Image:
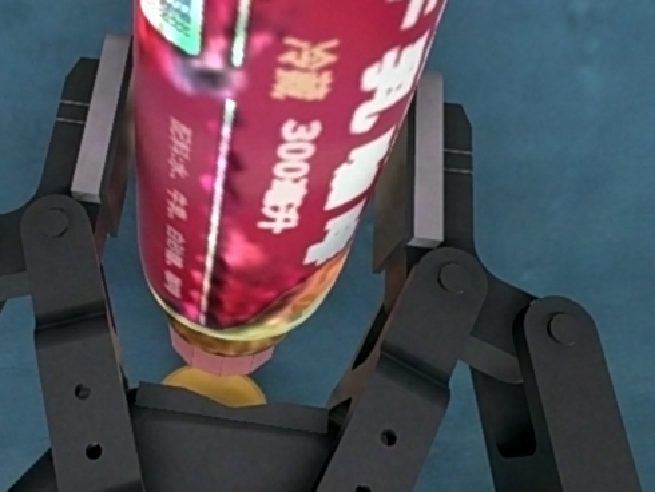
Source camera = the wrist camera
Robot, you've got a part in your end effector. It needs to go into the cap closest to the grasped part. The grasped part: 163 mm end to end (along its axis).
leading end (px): (223, 328)
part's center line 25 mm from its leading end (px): (232, 278)
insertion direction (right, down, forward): [-0.07, 0.82, 0.57]
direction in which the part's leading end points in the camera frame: [-0.05, 0.64, 0.77]
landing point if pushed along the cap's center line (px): (210, 412)
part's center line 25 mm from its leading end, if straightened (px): (232, 261)
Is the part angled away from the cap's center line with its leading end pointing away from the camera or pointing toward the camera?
away
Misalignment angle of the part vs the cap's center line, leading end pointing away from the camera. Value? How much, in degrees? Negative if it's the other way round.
15
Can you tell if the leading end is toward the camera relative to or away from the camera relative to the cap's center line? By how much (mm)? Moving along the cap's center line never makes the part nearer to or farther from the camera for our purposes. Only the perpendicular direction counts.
toward, 3.4 mm
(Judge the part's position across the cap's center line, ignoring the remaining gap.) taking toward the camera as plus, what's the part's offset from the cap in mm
+3.4 mm
